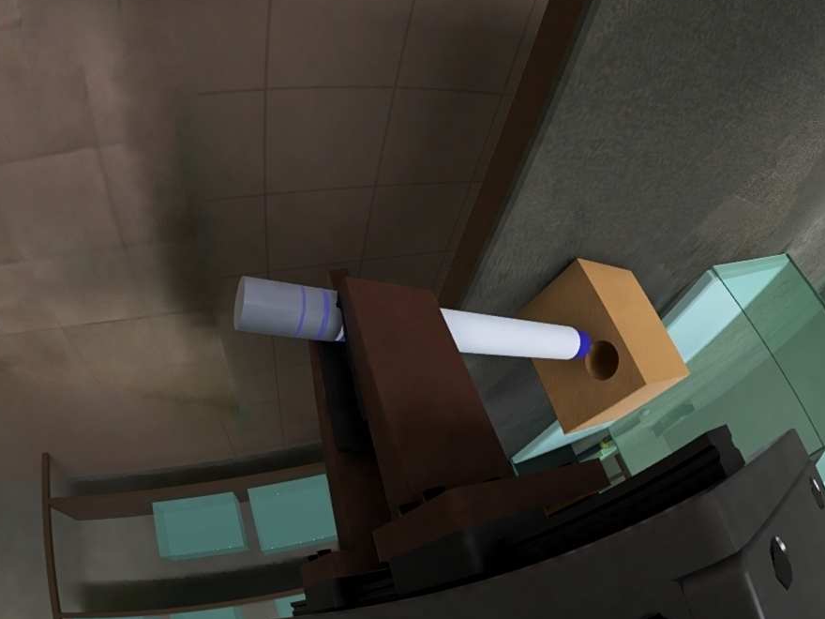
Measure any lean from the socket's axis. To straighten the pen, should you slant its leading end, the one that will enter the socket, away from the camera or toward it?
away

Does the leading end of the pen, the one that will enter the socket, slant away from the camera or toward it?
toward

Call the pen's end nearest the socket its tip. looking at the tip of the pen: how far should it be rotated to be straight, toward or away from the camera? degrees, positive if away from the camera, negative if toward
+4°

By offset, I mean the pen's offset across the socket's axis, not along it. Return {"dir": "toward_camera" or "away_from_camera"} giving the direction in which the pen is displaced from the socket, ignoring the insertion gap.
{"dir": "away_from_camera"}

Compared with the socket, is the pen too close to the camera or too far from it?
Too far

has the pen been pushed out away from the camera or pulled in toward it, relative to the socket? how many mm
pushed out away from the camera, 5.4 mm

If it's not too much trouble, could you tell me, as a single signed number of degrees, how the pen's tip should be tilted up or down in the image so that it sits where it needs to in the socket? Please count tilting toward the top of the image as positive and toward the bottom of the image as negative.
+5°

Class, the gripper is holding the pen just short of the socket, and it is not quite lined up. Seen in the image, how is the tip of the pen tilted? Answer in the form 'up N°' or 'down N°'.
down 5°

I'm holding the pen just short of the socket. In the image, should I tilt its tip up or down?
Up

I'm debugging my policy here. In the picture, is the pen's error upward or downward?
Upward

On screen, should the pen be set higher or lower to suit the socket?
lower
